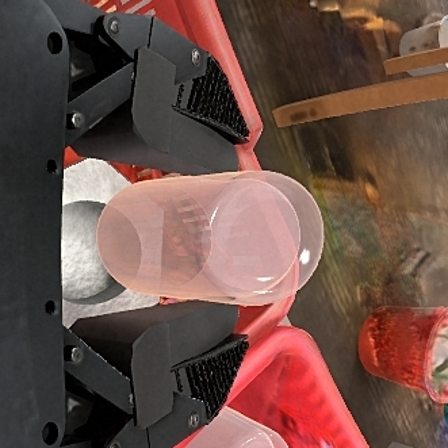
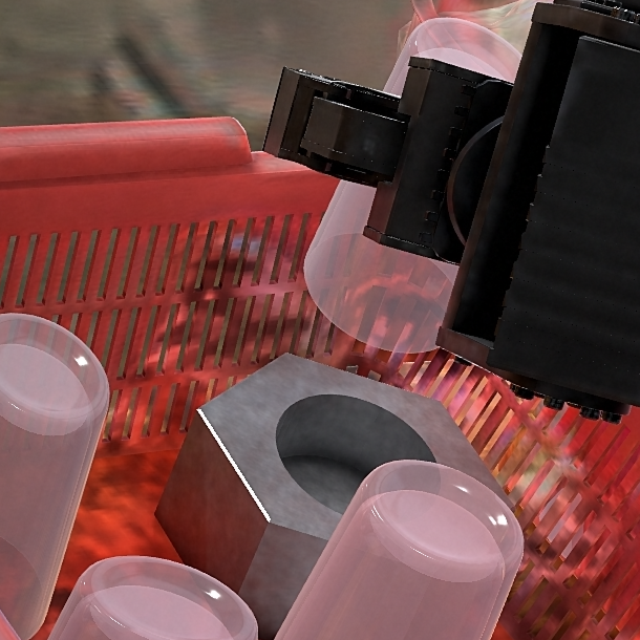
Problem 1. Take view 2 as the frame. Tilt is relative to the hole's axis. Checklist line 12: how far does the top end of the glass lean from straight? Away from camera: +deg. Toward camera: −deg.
-2°
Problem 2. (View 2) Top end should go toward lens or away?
away
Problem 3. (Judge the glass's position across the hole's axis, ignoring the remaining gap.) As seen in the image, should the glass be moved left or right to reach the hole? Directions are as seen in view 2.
Right
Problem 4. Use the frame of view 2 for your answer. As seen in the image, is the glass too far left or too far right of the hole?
Too far left
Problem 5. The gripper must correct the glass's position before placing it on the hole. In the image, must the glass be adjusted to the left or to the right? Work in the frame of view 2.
To the right
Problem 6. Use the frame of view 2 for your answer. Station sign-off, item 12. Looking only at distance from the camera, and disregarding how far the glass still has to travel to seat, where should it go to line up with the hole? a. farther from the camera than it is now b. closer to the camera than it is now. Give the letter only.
b
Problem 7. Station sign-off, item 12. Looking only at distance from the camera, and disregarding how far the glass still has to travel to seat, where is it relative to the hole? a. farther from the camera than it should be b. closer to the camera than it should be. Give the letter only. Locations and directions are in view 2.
a
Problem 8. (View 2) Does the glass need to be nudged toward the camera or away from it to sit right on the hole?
Toward it
